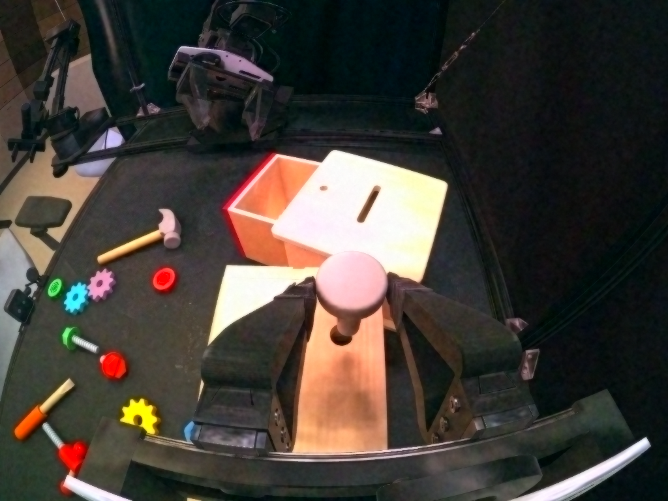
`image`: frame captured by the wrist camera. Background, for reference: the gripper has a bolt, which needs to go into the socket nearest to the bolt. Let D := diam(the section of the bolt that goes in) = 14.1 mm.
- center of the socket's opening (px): (341, 334)
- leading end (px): (348, 326)
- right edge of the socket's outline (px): (353, 335)
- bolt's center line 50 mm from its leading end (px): (351, 284)
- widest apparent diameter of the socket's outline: 24 px
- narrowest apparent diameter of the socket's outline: 21 px
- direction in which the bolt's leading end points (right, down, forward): [0.01, 0.61, 0.79]
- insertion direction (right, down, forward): [0.00, 0.60, 0.80]
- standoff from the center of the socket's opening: 26 mm
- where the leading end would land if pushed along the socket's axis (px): (346, 340)
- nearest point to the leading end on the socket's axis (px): (342, 319)

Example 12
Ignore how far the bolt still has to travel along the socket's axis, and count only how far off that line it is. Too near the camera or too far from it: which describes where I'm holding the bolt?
Too near the camera.

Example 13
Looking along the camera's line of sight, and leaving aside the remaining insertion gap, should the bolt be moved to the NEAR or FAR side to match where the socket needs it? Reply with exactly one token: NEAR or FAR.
FAR

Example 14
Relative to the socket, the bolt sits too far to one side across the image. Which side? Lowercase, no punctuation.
right

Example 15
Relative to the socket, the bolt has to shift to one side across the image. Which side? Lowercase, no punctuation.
left

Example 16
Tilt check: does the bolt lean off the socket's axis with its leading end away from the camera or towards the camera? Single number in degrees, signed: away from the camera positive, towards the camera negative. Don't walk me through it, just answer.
-1

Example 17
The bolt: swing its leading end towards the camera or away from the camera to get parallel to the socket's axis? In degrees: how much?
away, 1 degree
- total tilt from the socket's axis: 1 degree
